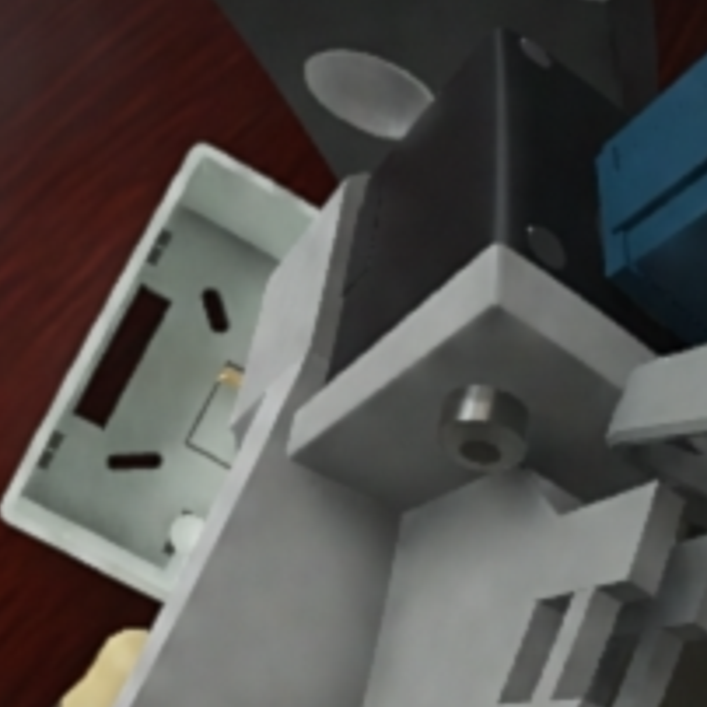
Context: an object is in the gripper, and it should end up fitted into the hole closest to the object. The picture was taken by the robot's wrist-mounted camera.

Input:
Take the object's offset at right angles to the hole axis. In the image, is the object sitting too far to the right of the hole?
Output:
Yes
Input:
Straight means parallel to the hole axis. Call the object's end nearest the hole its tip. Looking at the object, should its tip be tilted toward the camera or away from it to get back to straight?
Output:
away
